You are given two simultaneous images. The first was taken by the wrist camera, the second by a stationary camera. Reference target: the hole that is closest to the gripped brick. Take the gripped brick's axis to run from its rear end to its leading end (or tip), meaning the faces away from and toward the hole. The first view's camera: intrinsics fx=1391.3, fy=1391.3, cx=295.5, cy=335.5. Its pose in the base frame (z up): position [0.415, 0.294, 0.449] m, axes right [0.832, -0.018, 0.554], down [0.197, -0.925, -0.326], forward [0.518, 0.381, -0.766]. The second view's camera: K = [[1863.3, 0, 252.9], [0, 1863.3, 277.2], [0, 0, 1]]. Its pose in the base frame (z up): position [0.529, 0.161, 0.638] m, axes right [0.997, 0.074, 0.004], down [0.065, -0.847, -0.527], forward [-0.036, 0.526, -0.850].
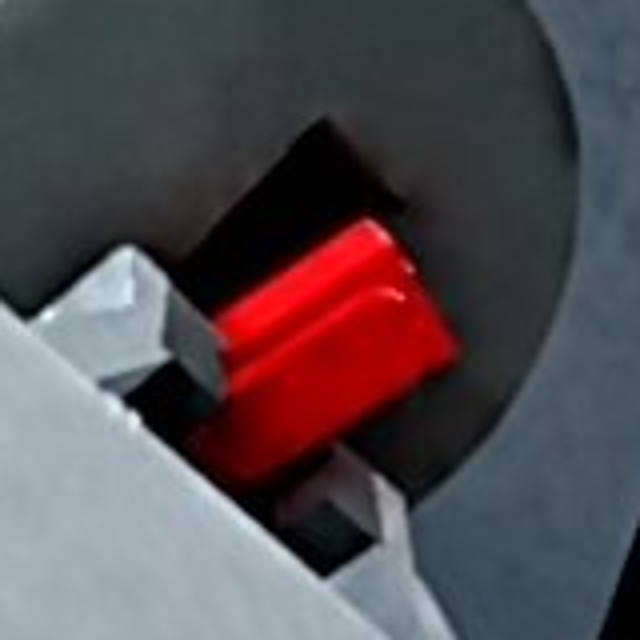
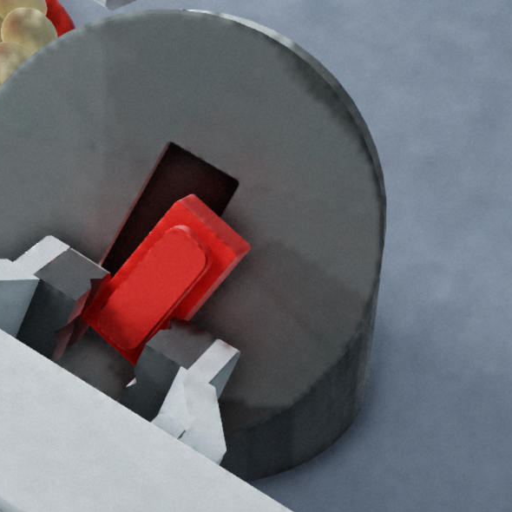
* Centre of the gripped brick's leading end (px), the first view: (289, 344)
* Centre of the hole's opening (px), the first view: (274, 257)
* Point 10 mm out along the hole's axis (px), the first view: (309, 282)
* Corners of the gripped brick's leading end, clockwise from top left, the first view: (141, 367), (367, 217), (432, 322), (214, 467)
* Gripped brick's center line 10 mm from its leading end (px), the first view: (309, 375)
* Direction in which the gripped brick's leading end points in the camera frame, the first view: [-0.23, -0.34, 0.91]
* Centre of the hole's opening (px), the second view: (165, 229)
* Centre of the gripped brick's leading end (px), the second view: (173, 277)
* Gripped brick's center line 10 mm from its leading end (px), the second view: (157, 286)
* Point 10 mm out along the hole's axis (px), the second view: (158, 235)
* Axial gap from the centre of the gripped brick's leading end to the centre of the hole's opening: 5.8 mm
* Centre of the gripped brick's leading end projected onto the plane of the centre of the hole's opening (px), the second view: (176, 273)
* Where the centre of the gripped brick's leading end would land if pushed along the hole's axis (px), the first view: (270, 328)

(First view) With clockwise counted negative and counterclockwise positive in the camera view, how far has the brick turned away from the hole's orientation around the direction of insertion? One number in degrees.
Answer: -11°

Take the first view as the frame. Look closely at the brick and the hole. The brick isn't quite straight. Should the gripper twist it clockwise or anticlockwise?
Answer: anticlockwise

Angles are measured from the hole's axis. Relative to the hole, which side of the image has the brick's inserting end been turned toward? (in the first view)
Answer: Right

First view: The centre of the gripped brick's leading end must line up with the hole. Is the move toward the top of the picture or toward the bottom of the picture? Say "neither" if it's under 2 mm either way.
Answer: Up

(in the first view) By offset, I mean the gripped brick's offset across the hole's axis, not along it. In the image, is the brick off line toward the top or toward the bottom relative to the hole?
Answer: Toward the bottom

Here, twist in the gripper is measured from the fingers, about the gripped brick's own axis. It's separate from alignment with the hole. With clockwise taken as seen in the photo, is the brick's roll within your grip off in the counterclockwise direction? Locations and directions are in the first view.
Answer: No

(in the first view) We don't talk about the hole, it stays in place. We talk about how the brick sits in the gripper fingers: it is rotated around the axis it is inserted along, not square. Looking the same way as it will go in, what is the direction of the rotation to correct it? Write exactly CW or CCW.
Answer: CCW

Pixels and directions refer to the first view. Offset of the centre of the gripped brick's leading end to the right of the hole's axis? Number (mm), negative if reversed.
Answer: -0.6

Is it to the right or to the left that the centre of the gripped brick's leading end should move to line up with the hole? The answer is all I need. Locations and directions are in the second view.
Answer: Left

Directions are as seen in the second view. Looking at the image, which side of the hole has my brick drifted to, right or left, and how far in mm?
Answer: Right, 2.3 mm

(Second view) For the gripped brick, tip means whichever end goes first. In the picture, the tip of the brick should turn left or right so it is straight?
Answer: left

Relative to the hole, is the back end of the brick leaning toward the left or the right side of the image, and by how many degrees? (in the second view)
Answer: Toward the left side, 10 degrees
